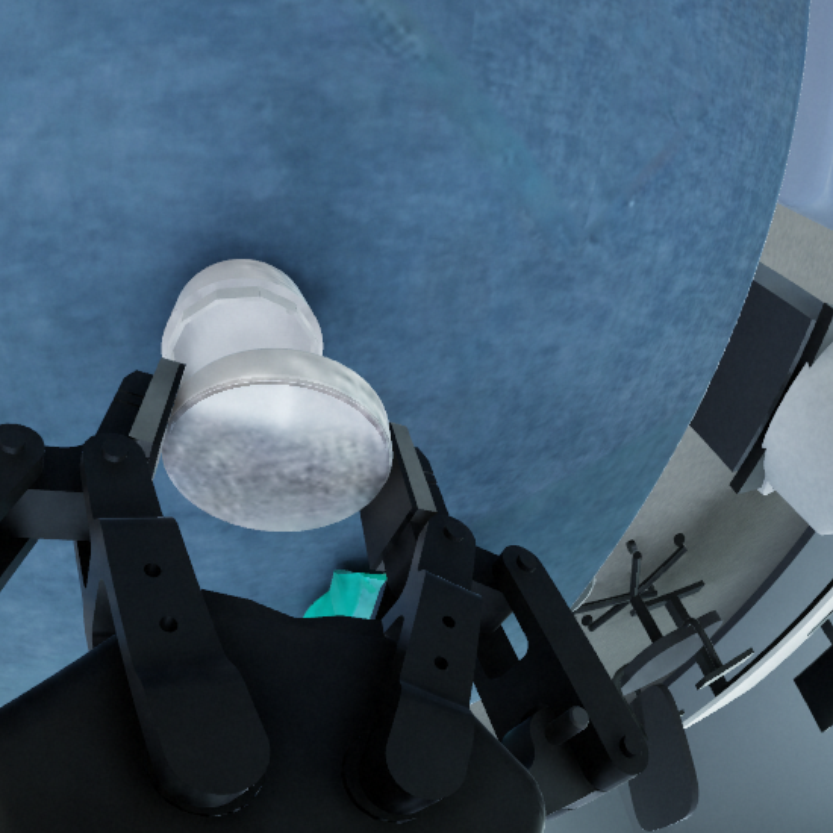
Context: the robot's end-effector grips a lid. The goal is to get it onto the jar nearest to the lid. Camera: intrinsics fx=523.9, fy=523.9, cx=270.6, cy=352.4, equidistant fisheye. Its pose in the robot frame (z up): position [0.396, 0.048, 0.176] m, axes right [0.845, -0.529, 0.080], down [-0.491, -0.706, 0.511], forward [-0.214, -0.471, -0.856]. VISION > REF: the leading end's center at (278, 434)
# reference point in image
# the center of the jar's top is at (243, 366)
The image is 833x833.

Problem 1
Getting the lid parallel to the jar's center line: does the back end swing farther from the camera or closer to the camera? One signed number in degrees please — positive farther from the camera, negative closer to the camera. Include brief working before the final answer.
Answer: If it were straight, the lid would be seen about 40° from end-on
It's seen about 46° from end-on
Its back end leans 46 - 40 = 6° farther from the camera, so its leading end points closer to the camera
Final answer: -6

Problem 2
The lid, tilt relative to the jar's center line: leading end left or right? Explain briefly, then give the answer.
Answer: Leading end at (278, 434)
10 mm back along its center line: (275, 463)
If it were straight, that would be at (281, 460)
The difference has a component of 6.0 px left
At about 4.14 px/mm, that's 6.0 / 4.14 = 1.4 mm
Its back end leans asin(1.4 / 10) = 8° that way, so its leading end points right
Final answer: right

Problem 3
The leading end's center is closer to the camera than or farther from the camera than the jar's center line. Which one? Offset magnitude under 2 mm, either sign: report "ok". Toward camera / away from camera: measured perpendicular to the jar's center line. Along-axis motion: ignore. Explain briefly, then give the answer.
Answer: Leading end at (278, 434), jar at (243, 366)
Gap along the axis ≈ 39.0 mm
Pushed straight on, it lands at (266, 355)
Its miss has a component of 8.4 px closer to the camera
Scale that way ≈ 2.66 px/mm
Offset = 8.4 / 2.66 = 3.2 mm
Final answer: closer

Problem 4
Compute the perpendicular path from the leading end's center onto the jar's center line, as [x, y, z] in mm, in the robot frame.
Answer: [-8.3, 0.8, 0.0]

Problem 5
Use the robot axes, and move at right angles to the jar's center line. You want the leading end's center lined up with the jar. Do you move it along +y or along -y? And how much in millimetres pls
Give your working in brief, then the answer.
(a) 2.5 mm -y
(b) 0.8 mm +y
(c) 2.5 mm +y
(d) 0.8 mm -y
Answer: Move right ≈ -7.7 mm, along [0.88, -0.47, 0.00]
Move farther from the camera ≈ 3.2 mm, along [-0.47, -0.88, 0.00]
y: -7.7 × -0.47 + 3.2 × -0.88 = 0.8 mm
Final answer: b

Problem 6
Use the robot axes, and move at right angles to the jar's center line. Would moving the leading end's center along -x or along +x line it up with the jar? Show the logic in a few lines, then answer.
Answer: Move right ≈ -7.7 mm, along [0.88, -0.47, 0.00]
Move farther from the camera ≈ 3.2 mm, along [-0.47, -0.88, 0.00]
x: -7.7 × 0.88 + 3.2 × -0.47 = -8.3 mm
Final answer: -x

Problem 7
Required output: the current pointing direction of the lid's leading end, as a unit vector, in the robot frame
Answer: [0.17, 0.01, -0.99]

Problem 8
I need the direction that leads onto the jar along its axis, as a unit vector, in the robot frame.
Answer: [0.00, 0.00, -1.00]

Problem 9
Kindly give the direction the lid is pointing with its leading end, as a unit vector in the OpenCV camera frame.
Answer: [0.06, -0.60, 0.80]

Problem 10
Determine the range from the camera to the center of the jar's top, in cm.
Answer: 16.8 cm

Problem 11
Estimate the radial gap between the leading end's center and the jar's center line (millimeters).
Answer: 8.3
